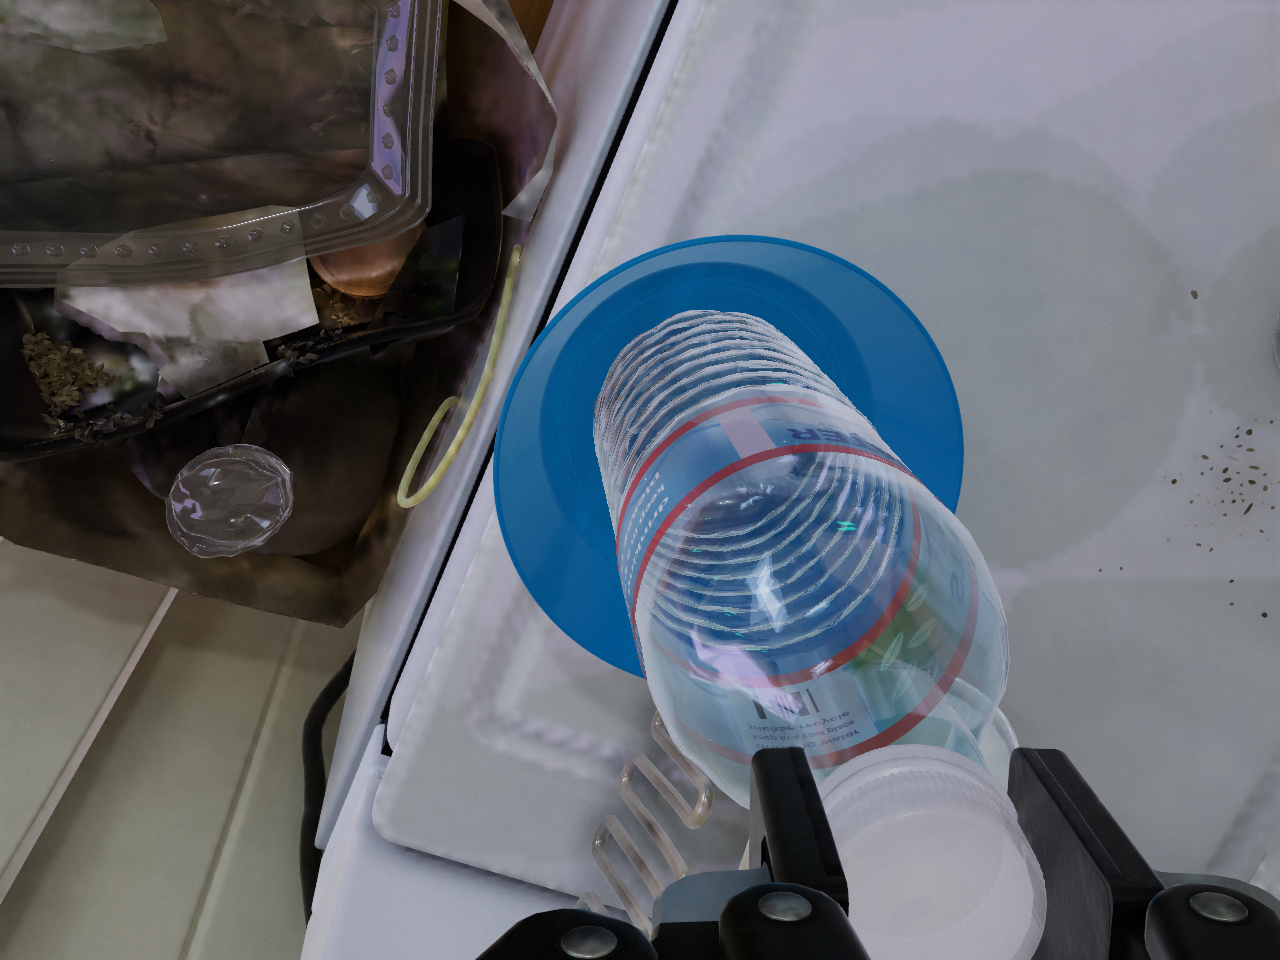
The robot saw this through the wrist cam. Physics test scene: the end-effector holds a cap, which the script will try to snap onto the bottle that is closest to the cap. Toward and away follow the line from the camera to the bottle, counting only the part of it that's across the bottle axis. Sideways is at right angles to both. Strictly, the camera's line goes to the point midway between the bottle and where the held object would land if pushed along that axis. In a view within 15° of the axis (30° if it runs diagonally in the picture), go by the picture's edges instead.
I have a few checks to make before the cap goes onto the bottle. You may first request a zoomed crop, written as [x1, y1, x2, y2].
[640, 550, 1050, 960]
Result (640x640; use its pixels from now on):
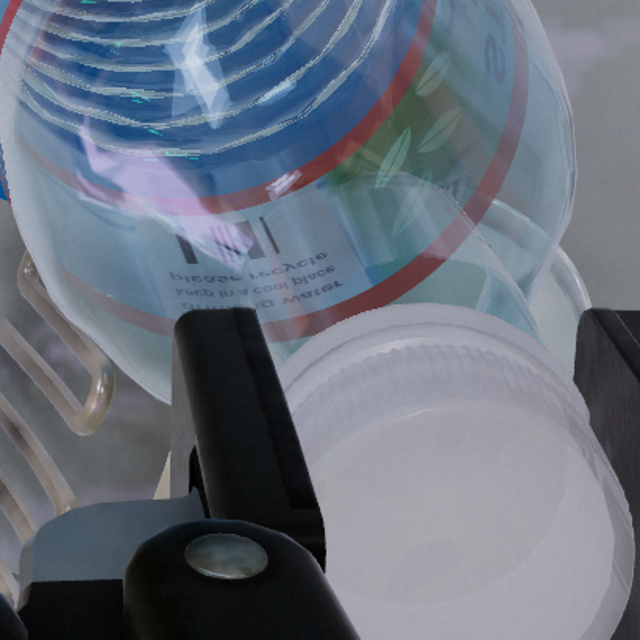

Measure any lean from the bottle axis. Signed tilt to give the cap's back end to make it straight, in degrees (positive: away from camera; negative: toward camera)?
+9°

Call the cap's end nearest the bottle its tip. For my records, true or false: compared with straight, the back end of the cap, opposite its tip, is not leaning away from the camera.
True

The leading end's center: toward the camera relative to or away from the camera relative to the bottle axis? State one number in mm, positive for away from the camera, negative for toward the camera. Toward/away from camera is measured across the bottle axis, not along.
-6.4

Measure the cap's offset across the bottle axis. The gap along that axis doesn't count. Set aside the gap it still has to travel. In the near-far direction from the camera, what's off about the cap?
It's too near the camera.

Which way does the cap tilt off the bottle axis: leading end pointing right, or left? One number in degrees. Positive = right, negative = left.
3
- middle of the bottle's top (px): (413, 378)
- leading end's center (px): (416, 469)
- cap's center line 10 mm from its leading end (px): (441, 534)
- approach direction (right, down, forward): [-0.11, -0.31, 0.94]
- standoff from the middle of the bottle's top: 19.4 mm
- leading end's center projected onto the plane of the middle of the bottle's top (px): (350, 342)
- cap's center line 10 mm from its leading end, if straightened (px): (457, 546)
